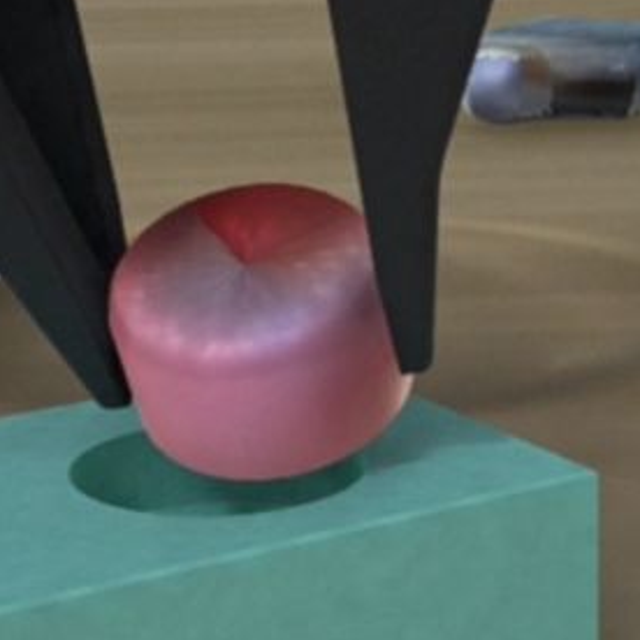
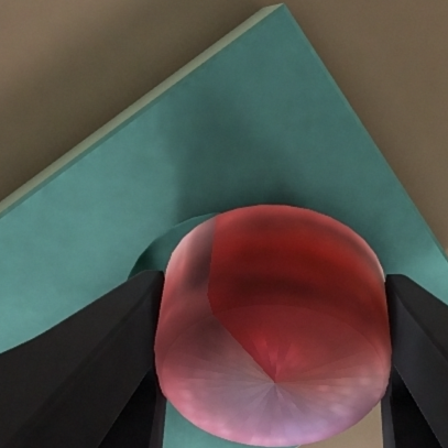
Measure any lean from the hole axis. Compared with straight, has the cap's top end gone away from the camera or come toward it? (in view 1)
Toward

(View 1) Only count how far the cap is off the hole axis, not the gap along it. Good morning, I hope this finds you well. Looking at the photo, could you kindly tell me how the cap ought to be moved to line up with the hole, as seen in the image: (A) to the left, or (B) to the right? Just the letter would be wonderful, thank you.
A

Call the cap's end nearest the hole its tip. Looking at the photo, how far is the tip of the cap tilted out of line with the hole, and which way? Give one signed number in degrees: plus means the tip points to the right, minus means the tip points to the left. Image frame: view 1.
10°

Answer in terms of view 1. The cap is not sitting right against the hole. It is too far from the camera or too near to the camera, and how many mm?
Too far from the camera, by 5.8 mm.

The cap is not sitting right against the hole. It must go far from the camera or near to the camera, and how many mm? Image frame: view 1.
Near to the camera, by 5.8 mm.
